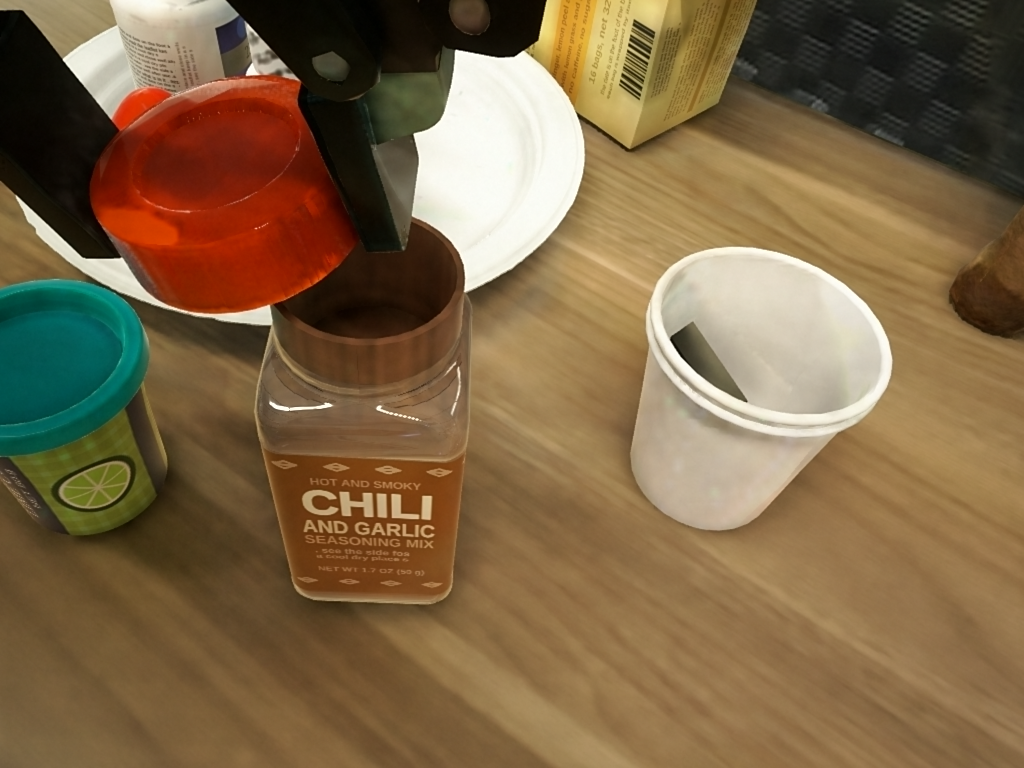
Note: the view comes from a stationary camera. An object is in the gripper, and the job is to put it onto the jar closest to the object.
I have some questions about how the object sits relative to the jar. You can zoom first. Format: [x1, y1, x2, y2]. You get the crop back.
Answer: [0, 40, 620, 660]
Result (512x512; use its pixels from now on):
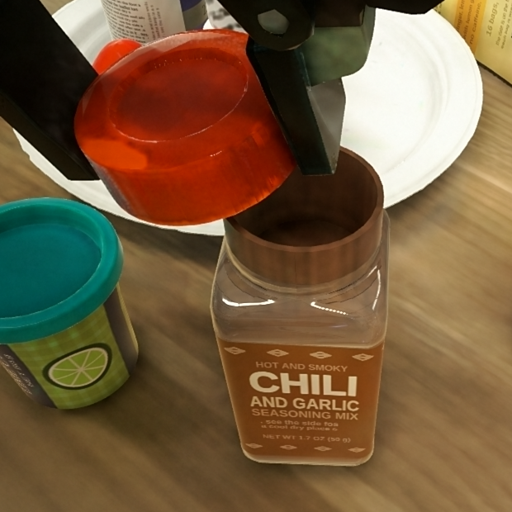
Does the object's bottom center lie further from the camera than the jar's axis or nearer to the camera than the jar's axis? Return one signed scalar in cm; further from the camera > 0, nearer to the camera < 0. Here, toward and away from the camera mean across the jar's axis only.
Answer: +0.68
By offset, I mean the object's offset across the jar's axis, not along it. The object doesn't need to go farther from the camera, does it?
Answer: No, it doesn't.
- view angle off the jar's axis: 47°
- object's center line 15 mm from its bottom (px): (179, 93)
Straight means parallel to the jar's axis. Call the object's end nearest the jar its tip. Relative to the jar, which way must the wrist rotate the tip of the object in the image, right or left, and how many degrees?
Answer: Left, 13 degrees
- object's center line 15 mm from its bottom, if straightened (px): (196, 90)
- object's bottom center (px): (207, 148)
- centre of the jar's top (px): (303, 191)
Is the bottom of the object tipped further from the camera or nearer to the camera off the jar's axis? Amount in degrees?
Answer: further, 1°
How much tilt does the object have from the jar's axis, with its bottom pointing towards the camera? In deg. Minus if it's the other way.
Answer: -1
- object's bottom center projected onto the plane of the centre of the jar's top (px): (213, 178)
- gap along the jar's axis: 0.85 cm
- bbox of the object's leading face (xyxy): [107, 82, 307, 226]
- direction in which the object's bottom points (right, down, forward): [0.12, 0.57, 0.81]
